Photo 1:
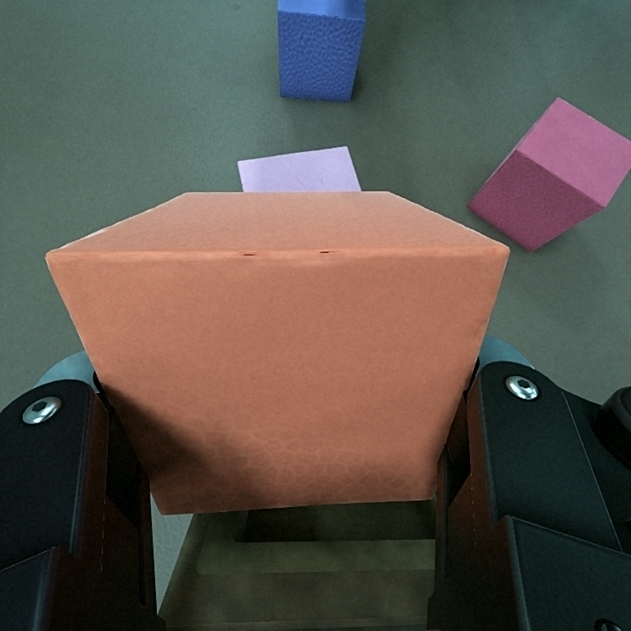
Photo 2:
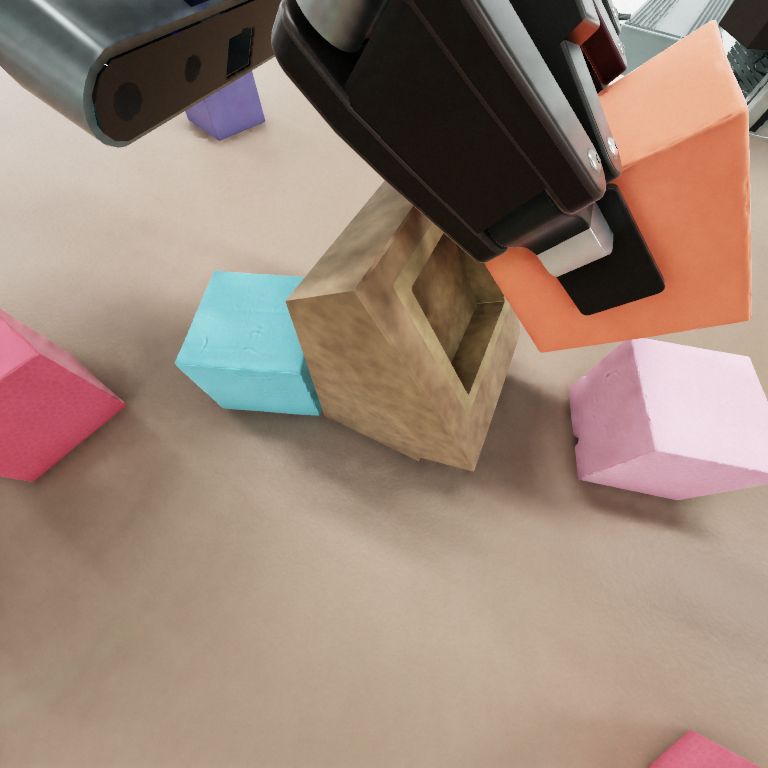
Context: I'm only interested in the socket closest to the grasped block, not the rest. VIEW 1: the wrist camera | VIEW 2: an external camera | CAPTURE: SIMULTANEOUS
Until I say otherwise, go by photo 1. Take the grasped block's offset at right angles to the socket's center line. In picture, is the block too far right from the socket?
No
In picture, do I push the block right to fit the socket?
Yes
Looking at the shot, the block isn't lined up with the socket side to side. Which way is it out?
Left
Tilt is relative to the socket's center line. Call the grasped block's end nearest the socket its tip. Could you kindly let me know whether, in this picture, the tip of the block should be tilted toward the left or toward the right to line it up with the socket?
The tip should be tilted toward the left.
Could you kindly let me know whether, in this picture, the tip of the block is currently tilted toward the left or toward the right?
The tip is tilted toward the right.
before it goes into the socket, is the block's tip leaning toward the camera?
no
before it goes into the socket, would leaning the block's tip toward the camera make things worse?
no
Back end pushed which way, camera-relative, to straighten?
Away from the camera.
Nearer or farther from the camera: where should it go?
farther
